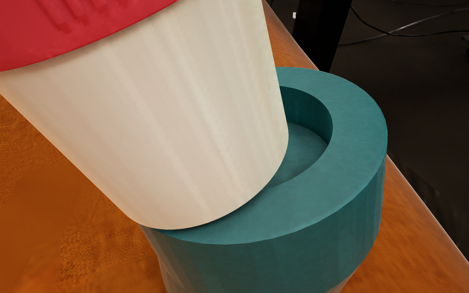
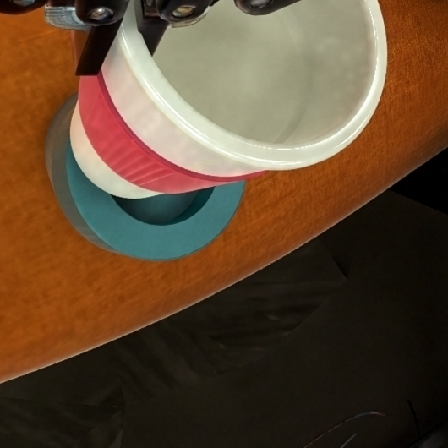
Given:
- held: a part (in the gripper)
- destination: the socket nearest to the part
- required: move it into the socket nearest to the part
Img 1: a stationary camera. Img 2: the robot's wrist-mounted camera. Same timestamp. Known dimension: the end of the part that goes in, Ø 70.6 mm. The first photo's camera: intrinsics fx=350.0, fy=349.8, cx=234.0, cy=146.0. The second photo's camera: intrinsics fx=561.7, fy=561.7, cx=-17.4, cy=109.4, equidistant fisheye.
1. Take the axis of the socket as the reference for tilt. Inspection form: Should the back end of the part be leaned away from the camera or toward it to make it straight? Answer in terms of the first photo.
The back end should be leaned 2° away from the camera.
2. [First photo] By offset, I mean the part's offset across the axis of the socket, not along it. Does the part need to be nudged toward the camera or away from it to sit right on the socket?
Away from it
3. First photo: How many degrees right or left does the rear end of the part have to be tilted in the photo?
7° right.
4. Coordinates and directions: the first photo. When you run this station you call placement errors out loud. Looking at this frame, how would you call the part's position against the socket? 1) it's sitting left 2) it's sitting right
1
